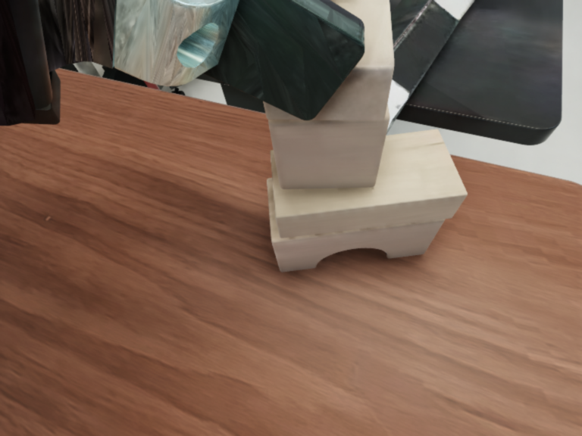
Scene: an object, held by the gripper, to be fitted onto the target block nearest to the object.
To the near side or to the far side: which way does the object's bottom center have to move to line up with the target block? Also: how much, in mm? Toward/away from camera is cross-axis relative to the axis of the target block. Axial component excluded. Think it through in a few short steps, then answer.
Bottom at (327, 82), target block at (327, 82)
Gap along the axis ≈ 0.2 mm
Pushed straight on, it lands at (327, 83)
Its miss has a component of 1.1 px to the near side
Scale that way ≈ 2.36 px/mm
Offset = 1.1 / 2.36 = 0.5 mm
So: far side, 0.5 mm

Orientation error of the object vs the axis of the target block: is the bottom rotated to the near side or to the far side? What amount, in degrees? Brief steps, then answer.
Bottom at (327, 82)
10 mm back along its center line: (327, 46)
If it were straight, that would be at (328, 46)
The difference has a component of 0.2 px to the near side
At about 2.39 px/mm, that's 0.2 / 2.39 = 0.1 mm
Its upper end leans asin(0.1 / 10) = 1° that way, so its bottom points to the far side
So: far side, 1 deg

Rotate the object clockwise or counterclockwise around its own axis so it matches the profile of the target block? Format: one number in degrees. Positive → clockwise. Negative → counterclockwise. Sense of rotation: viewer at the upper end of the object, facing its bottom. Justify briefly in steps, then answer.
Across its bottom, its midline runs from (274, 83) to (383, 82)
Matched to the target block, that would run from (274, 85) to (383, 79)
So it's rolled about 4° clockwise
So: -4

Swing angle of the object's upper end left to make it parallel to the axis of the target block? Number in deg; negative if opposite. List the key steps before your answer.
Bottom at (327, 82)
10 mm back along its center line: (327, 46)
If it were straight, that would be at (328, 46)
The difference has a component of 0.1 px left
At about 4.14 px/mm, that's 0.1 / 4.14 = 0.0 mm
Its upper end leans asin(0.0 / 10) = 0° that way
So: 0

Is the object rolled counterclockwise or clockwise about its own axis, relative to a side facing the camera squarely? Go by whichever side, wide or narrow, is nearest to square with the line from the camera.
clockwise

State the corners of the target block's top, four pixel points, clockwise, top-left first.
(274, 53), (379, 46), (391, 117), (267, 122)

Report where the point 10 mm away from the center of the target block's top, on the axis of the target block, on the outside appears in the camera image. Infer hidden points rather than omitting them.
(327, 46)

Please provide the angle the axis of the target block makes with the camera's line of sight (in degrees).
54 deg

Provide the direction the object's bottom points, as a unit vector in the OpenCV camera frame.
[0.09, 0.51, 0.85]

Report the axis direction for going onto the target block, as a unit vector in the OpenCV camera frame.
[0.09, 0.52, 0.85]
